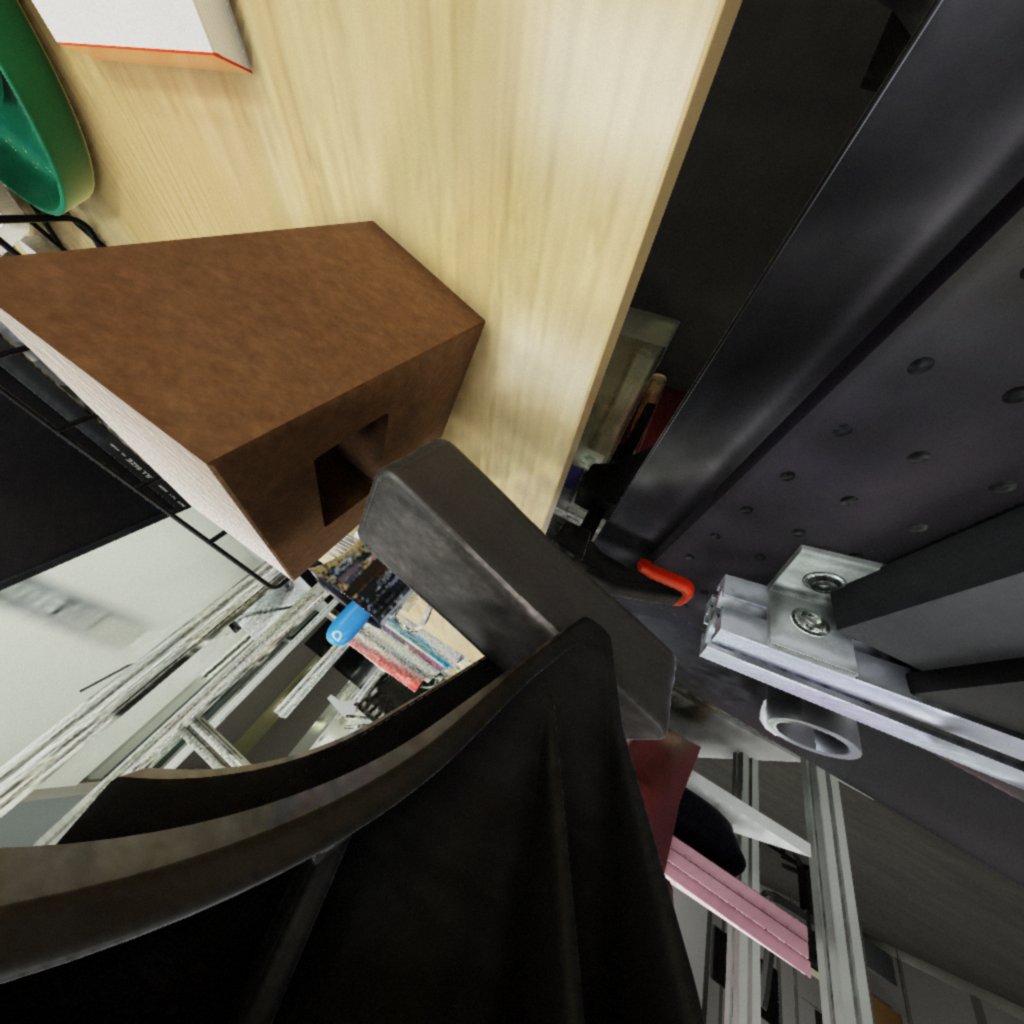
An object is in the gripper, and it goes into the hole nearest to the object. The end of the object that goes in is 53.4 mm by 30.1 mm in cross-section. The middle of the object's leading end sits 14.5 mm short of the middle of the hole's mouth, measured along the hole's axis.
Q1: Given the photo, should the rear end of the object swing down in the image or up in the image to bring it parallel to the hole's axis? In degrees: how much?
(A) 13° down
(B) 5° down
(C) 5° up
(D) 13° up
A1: C
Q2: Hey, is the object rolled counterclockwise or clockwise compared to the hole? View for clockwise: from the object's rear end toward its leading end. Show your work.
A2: Across its leading end, its midline runs from (361, 504) to (418, 470)
Matched to the hole, that would run from (361, 507) to (420, 467)
So it's rolled about 10° clockwise
Answer: clockwise
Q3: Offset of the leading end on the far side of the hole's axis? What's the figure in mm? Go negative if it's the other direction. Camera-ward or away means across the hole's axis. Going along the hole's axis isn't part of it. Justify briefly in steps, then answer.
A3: Leading end at (392, 485), hole at (353, 477)
Gap along the axis ≈ 14.5 mm
Pushed straight in, it lands at (363, 462)
Its miss has a component of 3.7 px closer to the camera
Scale that way ≈ 1.01 px/mm
Offset = 3.7 / 1.01 = 3.7 mm
Answer: -3.7
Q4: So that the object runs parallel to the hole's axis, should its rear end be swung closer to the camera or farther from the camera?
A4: farther
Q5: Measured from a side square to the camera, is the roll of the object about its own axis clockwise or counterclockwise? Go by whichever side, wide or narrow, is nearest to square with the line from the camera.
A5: clockwise
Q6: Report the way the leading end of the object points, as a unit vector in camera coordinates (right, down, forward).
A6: [-0.72, -0.69, -0.02]
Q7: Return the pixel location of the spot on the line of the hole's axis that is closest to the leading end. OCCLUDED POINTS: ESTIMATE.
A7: (383, 500)
